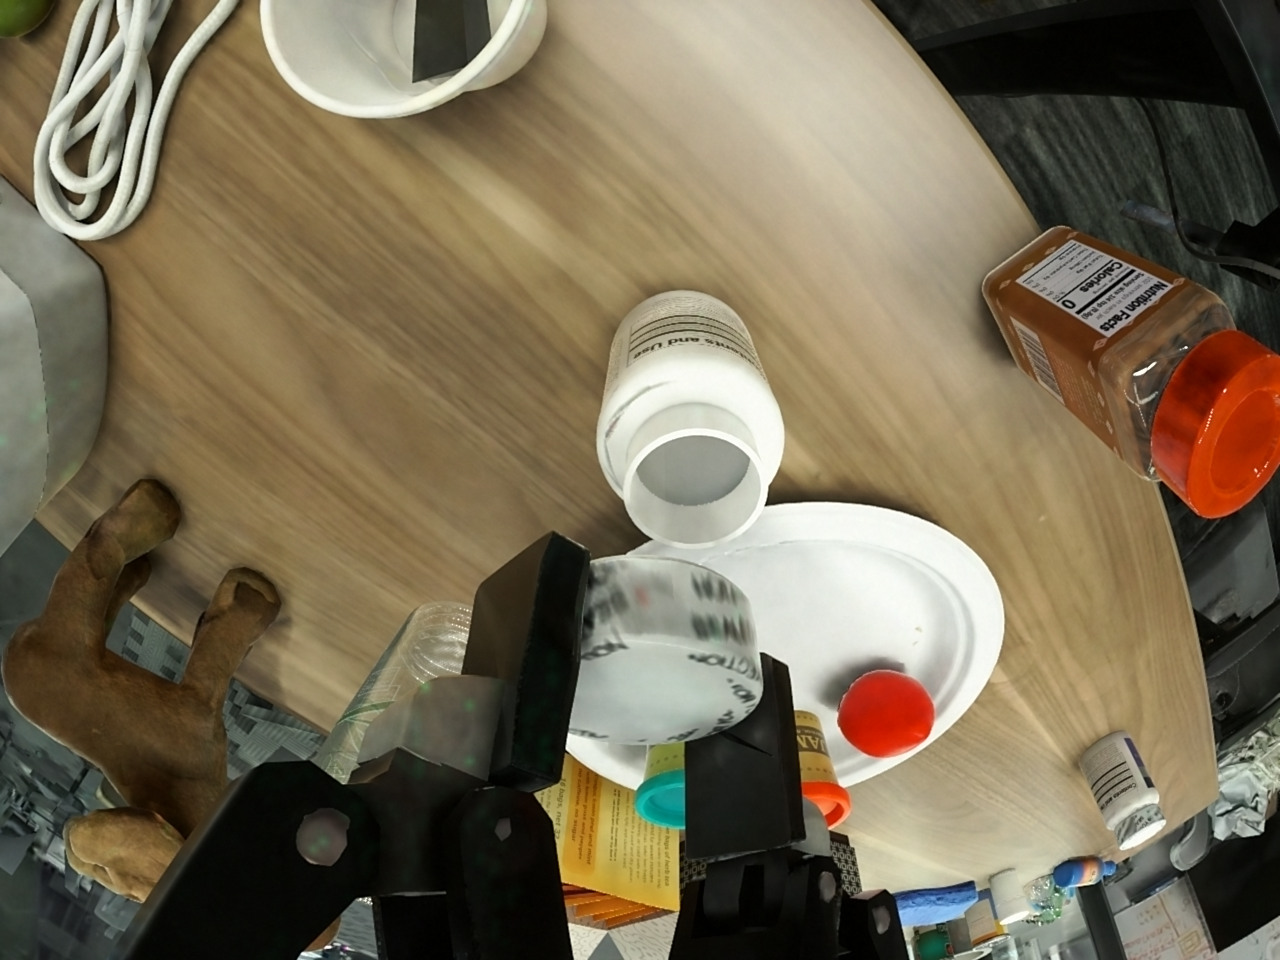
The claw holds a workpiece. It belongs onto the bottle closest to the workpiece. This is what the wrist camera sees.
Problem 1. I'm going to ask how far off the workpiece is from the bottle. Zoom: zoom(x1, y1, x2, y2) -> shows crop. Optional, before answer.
zoom(480, 420, 900, 840)
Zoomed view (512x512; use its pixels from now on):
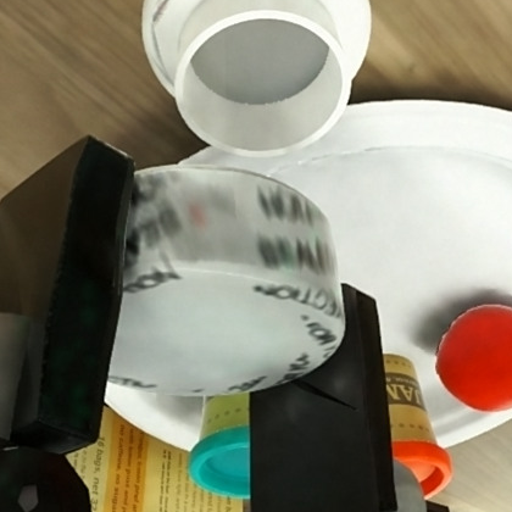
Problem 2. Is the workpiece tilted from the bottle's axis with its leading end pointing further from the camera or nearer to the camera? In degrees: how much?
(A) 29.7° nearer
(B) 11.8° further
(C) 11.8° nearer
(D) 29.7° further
C
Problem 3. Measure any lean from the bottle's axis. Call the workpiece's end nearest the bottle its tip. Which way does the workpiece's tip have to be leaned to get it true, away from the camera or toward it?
Away
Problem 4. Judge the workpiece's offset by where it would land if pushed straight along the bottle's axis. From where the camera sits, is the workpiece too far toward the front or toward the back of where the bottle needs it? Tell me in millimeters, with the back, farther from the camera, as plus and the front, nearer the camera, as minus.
+3.1 mm
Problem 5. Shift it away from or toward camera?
Toward
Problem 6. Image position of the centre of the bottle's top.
(262, 89)
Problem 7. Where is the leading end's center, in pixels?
(196, 243)
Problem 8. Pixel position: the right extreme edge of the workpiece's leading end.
(332, 238)
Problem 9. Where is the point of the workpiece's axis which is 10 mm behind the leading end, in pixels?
(195, 304)
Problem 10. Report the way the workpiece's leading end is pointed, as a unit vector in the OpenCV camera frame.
[0.01, -0.70, 0.72]
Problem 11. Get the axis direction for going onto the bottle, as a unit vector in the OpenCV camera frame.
[0.02, -0.54, 0.84]
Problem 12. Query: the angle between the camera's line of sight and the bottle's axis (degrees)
33.9
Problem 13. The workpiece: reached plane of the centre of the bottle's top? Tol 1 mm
No
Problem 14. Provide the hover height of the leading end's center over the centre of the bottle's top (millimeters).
34.3
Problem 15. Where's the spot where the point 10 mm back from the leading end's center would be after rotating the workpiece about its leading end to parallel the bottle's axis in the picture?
(195, 295)
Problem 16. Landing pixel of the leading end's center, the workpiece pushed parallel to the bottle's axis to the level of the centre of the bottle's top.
(200, 105)
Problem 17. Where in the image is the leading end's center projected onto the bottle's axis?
(275, 225)
